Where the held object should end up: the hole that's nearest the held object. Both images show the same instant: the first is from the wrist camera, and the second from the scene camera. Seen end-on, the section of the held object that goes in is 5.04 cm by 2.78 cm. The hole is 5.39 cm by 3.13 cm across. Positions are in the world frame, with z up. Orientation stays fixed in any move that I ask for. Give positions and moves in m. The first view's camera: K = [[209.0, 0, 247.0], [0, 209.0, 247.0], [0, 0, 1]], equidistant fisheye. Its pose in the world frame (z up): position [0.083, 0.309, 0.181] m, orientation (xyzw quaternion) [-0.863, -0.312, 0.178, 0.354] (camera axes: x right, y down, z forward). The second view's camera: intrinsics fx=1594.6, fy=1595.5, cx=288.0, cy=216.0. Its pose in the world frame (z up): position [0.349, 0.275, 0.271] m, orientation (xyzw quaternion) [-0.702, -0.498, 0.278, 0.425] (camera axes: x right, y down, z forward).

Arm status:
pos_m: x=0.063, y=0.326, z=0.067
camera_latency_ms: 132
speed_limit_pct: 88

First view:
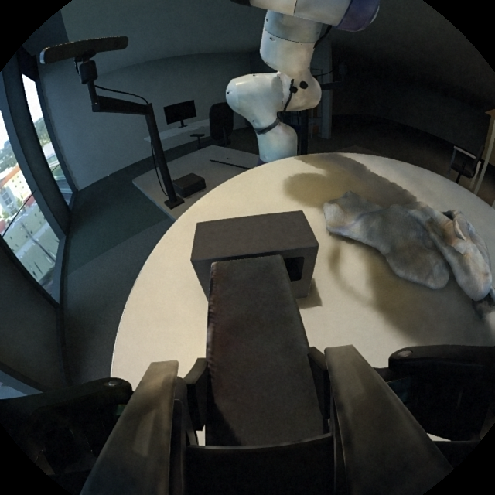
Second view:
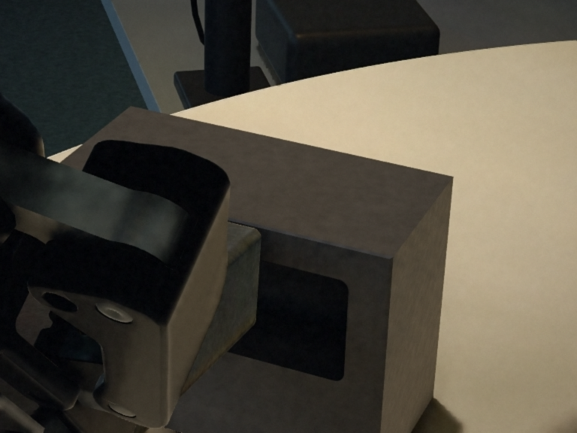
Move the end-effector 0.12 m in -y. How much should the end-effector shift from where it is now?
x=0.000, y=-0.120, z=0.000

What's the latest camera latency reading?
132 ms
